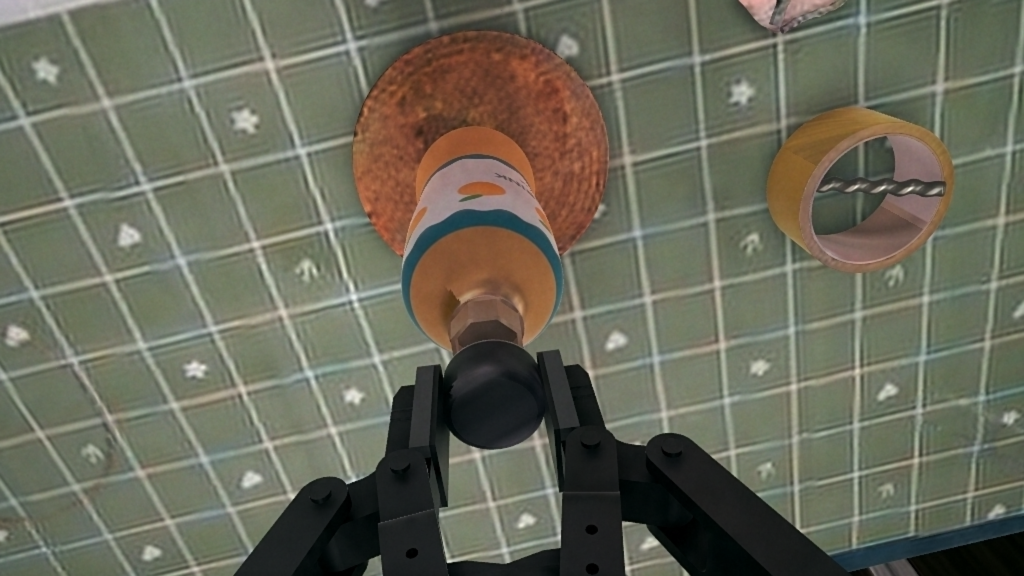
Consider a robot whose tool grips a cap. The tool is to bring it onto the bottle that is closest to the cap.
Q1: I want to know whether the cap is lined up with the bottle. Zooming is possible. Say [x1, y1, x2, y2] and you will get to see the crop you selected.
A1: [370, 260, 560, 450]
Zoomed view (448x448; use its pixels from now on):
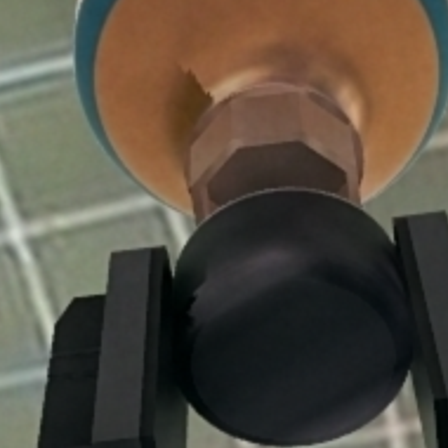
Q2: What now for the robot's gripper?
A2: Swing the cap's tail end 4° towards the camera, pivoting on its leading end. Shift the cap 3.0 mm towards the camera. Then slide it straight on.
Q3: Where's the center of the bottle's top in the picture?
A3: (278, 207)
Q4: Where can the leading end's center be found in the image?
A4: (287, 275)
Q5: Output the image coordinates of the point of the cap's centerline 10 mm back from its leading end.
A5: (290, 324)
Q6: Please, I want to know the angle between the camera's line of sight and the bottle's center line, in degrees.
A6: 31
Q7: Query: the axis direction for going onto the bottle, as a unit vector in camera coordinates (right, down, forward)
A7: [-0.07, -0.43, 0.90]
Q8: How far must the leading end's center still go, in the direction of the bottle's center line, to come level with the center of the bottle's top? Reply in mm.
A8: 12.4 mm
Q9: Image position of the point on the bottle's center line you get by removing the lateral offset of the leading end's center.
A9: (282, 256)
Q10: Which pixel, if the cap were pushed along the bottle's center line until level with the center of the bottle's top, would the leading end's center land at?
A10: (283, 226)
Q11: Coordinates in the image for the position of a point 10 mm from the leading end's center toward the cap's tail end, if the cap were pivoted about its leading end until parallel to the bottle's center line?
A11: (291, 319)
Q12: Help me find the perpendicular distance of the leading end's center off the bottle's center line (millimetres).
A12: 3.1
